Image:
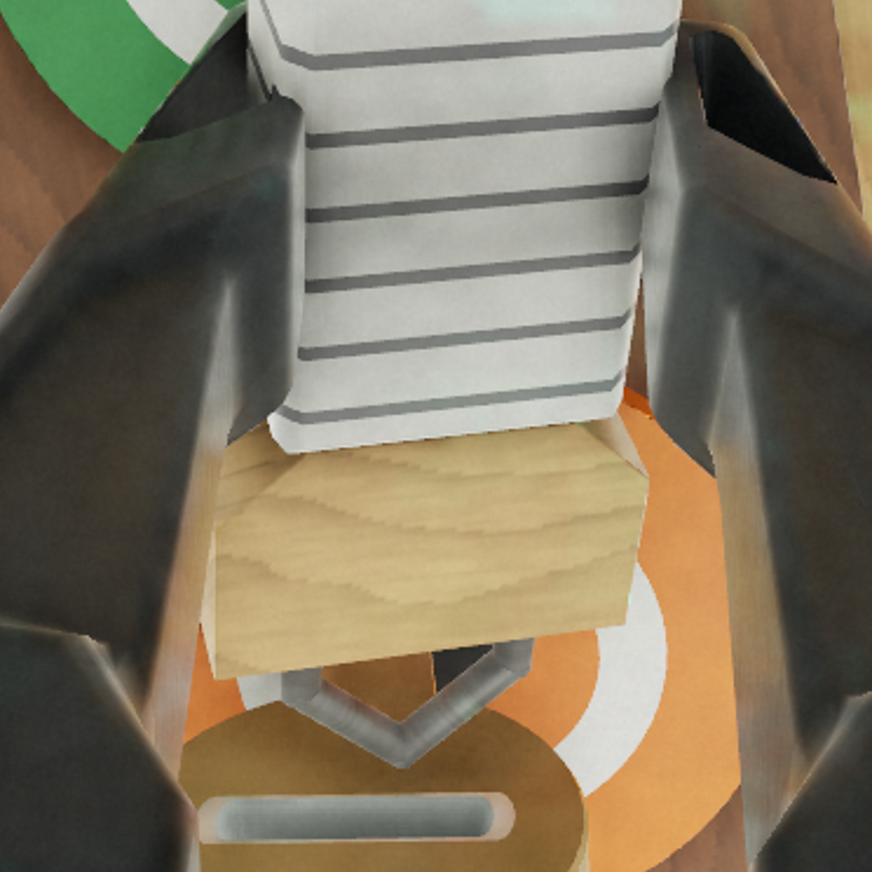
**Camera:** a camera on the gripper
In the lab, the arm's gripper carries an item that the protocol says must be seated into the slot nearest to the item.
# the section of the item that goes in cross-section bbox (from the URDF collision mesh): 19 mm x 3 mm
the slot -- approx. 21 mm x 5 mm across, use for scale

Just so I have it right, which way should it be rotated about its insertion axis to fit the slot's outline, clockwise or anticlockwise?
Clockwise
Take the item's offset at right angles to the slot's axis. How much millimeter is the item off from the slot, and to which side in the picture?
3.8 mm to the right
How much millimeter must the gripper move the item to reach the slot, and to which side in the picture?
3.8 mm to the left
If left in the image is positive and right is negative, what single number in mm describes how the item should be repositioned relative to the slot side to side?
+3.8 mm
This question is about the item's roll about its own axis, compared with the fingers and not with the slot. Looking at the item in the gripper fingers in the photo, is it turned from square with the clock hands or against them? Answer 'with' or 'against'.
against
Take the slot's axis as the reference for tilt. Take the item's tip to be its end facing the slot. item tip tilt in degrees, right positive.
-5
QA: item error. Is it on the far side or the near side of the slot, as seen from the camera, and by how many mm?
Far side, 3.7 mm
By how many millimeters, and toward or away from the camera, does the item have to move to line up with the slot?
3.7 mm toward the camera.
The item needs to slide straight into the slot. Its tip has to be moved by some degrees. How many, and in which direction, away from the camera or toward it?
13 degrees, toward the camera.
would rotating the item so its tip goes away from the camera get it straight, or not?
no
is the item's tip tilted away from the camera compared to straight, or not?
yes
